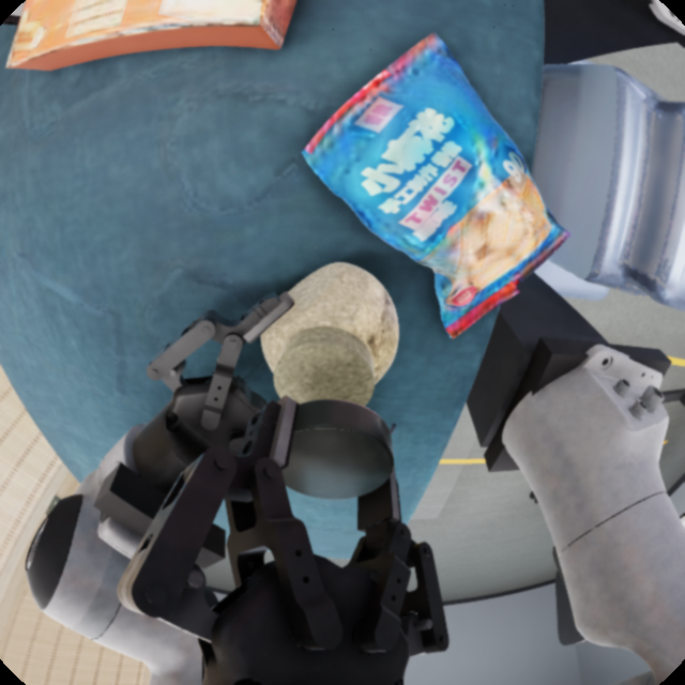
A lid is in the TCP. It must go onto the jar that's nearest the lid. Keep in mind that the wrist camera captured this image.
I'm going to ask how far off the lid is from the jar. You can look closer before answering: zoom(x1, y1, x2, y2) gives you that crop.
zoom(240, 310, 430, 500)
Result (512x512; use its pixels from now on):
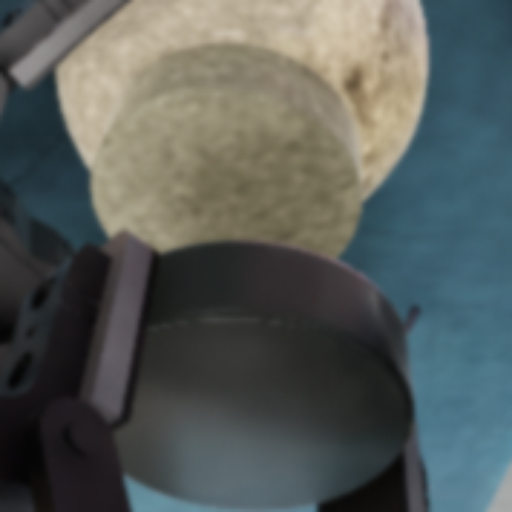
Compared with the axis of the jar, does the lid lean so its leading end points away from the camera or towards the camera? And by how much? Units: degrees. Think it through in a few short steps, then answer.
Leading end at (247, 354)
10 mm back along its center line: (244, 395)
If it were straight, that would be at (243, 396)
The difference has a component of 0.8 px towards the camera
At about 3.18 px/mm, that's 0.8 / 3.18 = 0.3 mm
Its tail end leans asin(0.3 / 10) = 2° that way, so its leading end points away from the camera
So: 2° away
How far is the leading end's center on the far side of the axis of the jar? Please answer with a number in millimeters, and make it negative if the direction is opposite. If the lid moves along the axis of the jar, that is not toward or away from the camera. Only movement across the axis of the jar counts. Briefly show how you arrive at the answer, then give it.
Leading end at (247, 354), jar at (224, 204)
Gap along the axis ≈ 24.4 mm
Pushed straight on, it lands at (255, 263)
Its miss has a component of 55.5 px away from the camera
Scale that way ≈ 3.55 px/mm
Offset = 55.5 / 3.55 = 15.6 mm
So: +15.6
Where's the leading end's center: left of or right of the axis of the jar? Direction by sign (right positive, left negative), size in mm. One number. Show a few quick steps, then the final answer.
Leading end at (247, 354), jar at (224, 204)
Gap along the axis ≈ 24.4 mm
Pushed straight on, it lands at (255, 263)
Its miss has a component of 37.6 px right
Scale that way ≈ 4.9 px/mm
Offset = 37.6 / 4.9 = 7.7 mm
So: +7.7
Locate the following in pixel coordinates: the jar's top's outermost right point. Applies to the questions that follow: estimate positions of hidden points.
(361, 219)
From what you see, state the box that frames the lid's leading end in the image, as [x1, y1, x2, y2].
[89, 237, 407, 442]
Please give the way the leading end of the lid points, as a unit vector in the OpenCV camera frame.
[0.03, -0.53, 0.85]
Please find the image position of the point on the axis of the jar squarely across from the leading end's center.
(211, 294)
